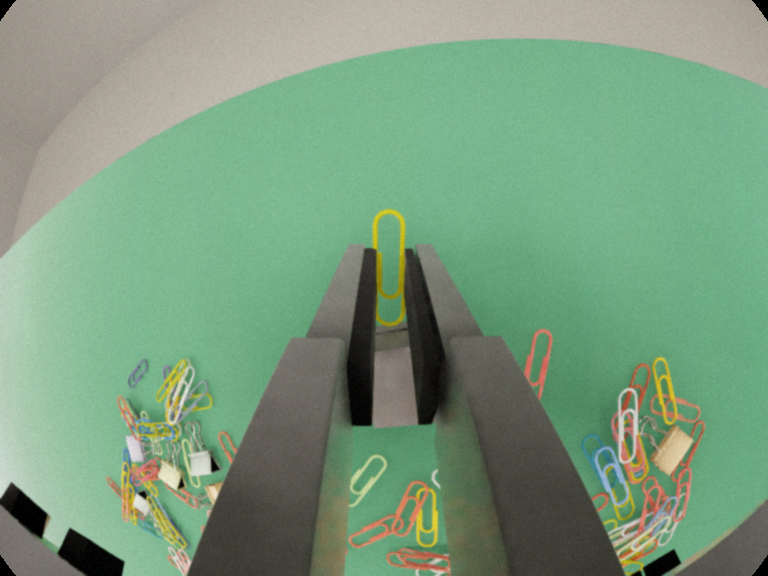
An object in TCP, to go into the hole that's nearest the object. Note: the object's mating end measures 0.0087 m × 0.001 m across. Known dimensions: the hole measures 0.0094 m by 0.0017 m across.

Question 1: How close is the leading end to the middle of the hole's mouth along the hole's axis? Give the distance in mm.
1 mm

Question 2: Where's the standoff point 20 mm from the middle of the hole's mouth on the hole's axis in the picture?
[373, 264]

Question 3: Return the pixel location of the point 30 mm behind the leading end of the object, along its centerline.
[391, 220]

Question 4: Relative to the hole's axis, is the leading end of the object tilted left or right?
left

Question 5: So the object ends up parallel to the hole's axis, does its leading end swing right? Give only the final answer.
yes

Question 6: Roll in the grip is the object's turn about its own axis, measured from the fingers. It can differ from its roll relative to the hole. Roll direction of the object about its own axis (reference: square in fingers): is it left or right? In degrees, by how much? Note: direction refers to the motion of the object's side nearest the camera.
left, 3 degrees

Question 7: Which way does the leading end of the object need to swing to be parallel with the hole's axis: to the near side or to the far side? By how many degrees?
near side, 8 degrees

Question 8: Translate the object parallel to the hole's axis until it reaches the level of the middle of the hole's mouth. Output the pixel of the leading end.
[390, 330]

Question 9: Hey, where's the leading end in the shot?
[389, 326]

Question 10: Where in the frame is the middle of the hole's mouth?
[391, 331]

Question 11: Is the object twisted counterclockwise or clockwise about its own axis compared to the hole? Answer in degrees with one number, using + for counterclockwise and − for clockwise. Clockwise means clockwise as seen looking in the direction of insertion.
4

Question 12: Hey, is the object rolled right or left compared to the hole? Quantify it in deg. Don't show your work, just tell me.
right, 4 degrees
